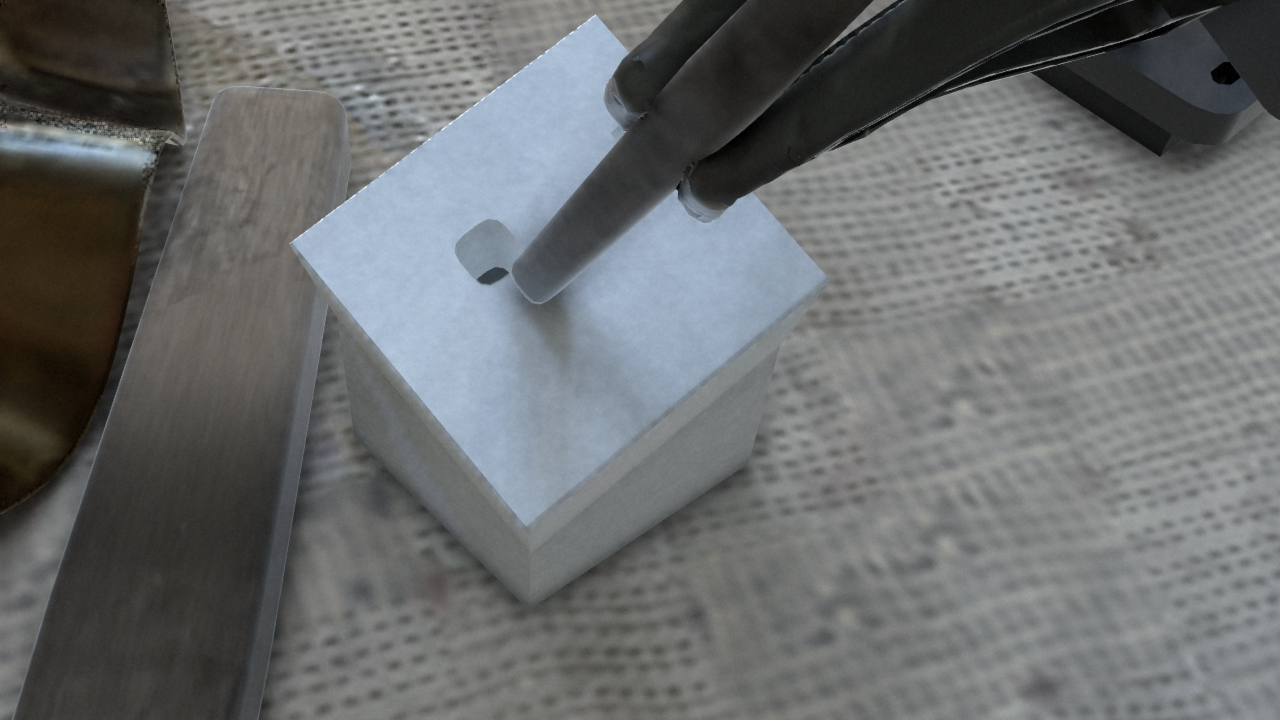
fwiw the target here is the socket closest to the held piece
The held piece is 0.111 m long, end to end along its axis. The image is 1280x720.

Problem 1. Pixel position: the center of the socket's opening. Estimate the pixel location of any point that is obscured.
[489, 251]

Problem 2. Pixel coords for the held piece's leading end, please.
[538, 276]

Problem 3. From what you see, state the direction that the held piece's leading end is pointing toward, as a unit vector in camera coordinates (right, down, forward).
[-0.27, 0.13, 0.95]

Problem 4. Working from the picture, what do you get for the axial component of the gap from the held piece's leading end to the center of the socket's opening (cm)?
0.3

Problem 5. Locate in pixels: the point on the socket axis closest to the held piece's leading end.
[488, 245]

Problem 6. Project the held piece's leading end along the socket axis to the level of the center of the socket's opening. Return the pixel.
[538, 282]

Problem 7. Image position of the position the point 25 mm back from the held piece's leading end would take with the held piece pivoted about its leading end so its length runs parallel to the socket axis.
[536, 221]

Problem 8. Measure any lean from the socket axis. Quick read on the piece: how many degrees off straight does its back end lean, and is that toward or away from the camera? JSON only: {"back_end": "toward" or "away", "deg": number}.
{"back_end": "toward", "deg": 5}

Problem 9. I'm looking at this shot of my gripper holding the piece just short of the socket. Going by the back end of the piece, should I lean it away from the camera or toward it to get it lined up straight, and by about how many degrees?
Away from the camera, 5°

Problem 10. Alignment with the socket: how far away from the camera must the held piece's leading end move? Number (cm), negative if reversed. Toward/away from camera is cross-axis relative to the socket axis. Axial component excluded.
0.5

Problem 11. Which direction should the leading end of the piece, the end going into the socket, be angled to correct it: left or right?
right

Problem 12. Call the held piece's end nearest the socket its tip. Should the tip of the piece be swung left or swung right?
It should be swung right.

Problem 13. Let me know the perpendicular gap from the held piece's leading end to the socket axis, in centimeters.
0.8
